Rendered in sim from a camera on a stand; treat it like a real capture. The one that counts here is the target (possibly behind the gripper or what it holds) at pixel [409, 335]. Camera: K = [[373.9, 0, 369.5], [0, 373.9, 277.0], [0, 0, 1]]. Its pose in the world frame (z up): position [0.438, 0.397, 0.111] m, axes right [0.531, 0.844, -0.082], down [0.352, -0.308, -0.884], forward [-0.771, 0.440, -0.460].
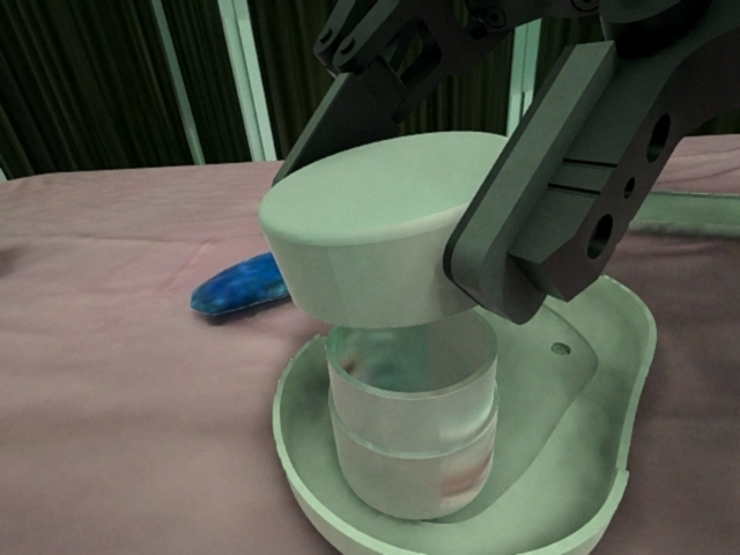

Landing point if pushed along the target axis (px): [405, 339]
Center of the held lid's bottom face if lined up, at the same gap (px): [405, 246]

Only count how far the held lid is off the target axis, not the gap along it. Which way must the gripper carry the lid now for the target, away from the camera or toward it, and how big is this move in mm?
Away from the camera, 2 mm.

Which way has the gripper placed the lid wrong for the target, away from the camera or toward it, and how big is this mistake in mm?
Toward the camera, 2 mm.

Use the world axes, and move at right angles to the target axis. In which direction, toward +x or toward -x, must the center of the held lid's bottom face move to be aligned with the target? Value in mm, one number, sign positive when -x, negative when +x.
1
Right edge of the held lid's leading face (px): [525, 230]
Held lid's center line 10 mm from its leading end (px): [393, 210]
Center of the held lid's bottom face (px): [401, 249]
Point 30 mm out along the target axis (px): [404, 230]
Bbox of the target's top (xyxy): [324, 292, 498, 399]
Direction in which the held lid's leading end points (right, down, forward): [0.21, 0.82, 0.53]

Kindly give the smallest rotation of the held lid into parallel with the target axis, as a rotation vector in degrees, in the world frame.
[-9, 0, 0]

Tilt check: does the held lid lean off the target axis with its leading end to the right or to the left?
Right

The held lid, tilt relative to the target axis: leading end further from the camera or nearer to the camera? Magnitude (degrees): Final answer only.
5 degrees further

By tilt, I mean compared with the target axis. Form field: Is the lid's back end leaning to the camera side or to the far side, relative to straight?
The back end leans 5° to the camera side.

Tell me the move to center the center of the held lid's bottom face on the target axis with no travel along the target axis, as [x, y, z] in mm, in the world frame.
[-0.9, 1.8, 0.0]
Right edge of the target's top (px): [496, 332]

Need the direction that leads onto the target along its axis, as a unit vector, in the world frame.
[0.00, 0.00, -1.00]
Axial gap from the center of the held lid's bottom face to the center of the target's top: 26 mm
